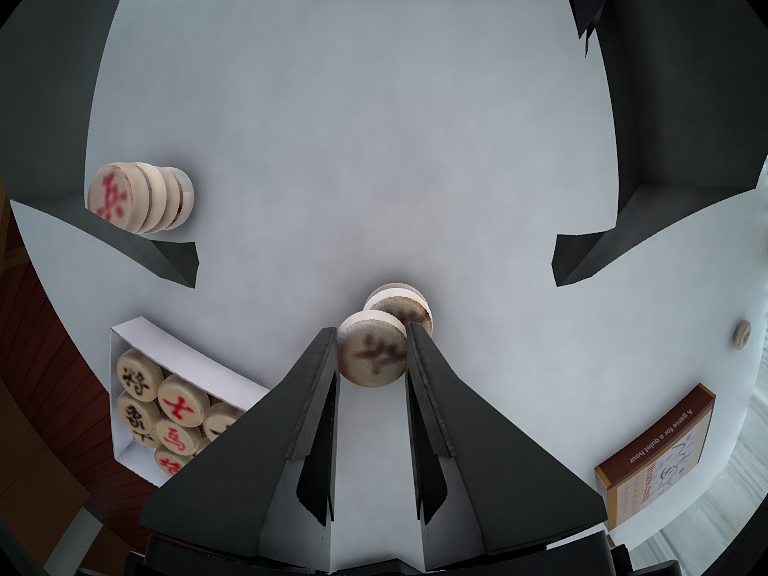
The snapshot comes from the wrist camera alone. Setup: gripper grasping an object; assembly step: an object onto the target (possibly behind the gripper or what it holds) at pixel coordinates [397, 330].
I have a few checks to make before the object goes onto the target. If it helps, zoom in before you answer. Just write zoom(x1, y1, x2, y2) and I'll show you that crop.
zoom(290, 250, 470, 430)
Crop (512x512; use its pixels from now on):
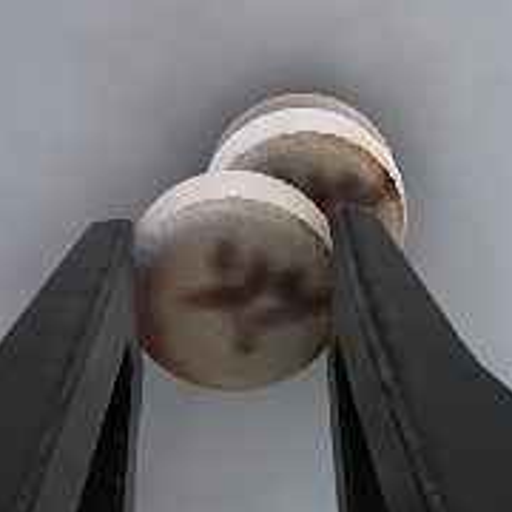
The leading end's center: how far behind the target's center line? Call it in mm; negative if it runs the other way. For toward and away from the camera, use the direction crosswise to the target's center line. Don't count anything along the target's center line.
3.7
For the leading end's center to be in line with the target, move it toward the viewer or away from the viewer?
Toward
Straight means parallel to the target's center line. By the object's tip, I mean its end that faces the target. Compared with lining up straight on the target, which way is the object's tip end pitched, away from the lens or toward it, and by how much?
Away from the lens, 3°
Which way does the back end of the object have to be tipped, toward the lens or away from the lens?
Away from the lens
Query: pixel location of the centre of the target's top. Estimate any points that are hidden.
(305, 228)
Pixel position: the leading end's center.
(233, 266)
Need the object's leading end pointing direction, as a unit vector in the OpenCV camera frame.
[-0.03, -0.25, 0.97]
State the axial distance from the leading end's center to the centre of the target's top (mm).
1.7 mm
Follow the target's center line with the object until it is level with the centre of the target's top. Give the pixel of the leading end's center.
(233, 259)
